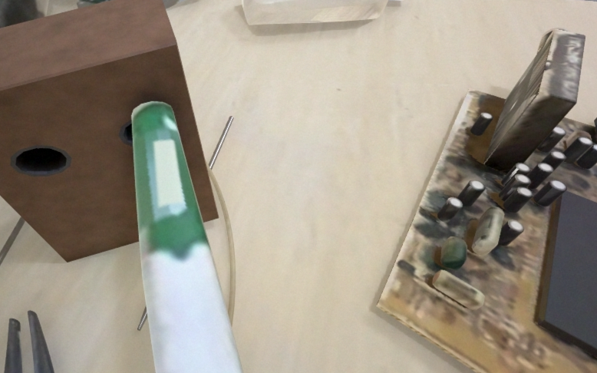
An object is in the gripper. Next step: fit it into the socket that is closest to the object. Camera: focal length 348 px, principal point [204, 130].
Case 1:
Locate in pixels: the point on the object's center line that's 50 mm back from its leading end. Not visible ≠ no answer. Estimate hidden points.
[189, 319]
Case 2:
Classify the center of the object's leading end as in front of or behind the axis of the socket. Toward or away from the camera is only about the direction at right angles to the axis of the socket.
in front
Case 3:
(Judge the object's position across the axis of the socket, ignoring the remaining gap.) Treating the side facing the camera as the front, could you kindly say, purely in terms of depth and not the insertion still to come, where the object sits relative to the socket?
In front of it
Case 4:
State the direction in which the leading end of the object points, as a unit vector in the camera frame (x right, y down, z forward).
[-0.22, -0.75, 0.62]
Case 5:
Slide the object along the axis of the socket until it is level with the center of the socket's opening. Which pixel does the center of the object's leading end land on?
[151, 108]
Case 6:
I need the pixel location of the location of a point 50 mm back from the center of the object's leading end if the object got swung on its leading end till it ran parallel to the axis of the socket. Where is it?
[188, 308]
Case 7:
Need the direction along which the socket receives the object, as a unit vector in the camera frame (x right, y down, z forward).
[-0.22, -0.66, 0.71]
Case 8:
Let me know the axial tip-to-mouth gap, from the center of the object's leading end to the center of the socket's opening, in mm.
2.1 mm
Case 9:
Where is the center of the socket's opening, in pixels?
[147, 132]
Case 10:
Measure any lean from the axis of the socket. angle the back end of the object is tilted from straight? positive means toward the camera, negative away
-7°
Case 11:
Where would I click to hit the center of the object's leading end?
[152, 113]
